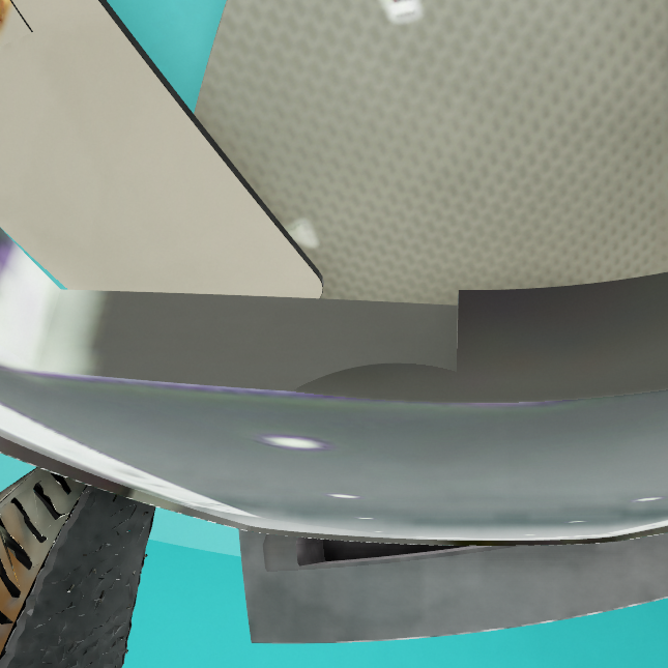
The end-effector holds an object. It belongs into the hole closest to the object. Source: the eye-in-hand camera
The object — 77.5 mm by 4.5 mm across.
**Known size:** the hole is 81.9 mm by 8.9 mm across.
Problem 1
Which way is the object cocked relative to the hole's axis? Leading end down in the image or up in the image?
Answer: down
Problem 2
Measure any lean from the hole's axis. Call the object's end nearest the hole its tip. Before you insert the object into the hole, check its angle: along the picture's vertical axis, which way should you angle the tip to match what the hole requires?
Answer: Up
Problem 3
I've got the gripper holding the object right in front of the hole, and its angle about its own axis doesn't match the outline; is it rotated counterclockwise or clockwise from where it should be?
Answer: It's rotated 9° clockwise from where it should be.
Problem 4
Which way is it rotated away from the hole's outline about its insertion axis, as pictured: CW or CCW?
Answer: CW
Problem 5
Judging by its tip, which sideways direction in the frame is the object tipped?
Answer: Left
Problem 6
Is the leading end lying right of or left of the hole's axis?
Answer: left
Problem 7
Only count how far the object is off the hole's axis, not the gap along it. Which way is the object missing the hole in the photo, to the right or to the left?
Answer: It's missing it to the left.
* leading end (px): (432, 534)
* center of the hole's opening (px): (452, 533)
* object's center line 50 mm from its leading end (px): (450, 513)
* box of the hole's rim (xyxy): [294, 485, 623, 566]
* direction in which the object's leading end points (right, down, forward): [-0.05, 0.40, 0.91]
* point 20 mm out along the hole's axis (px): (438, 536)
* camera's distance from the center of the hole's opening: 13.5 cm
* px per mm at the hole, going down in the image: 4.1
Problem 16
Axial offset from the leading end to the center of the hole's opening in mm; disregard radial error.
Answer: Hard to tell from nearly end-on: about 14 to 29 mm. A look from the side would settle it.
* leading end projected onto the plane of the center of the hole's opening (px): (445, 532)
